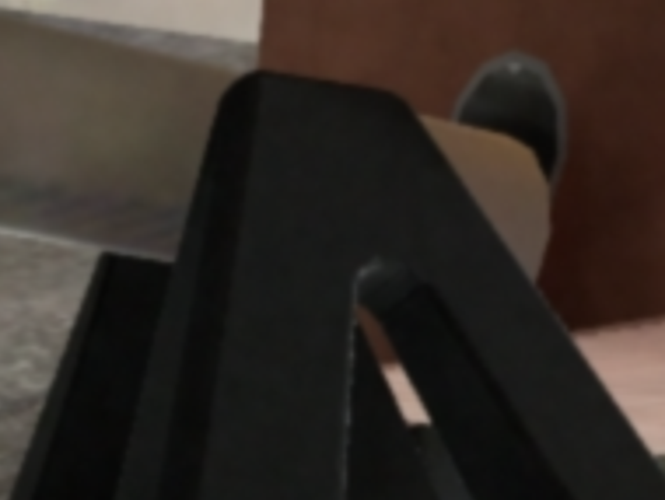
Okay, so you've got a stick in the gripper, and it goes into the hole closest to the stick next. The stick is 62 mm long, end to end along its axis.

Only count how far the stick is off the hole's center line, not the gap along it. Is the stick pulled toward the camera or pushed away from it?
pulled

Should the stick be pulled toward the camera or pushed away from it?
pushed

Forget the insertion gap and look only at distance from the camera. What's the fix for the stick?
Move it away from the camera.

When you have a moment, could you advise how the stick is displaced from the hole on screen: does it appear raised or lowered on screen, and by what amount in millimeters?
Lowered, 6 mm
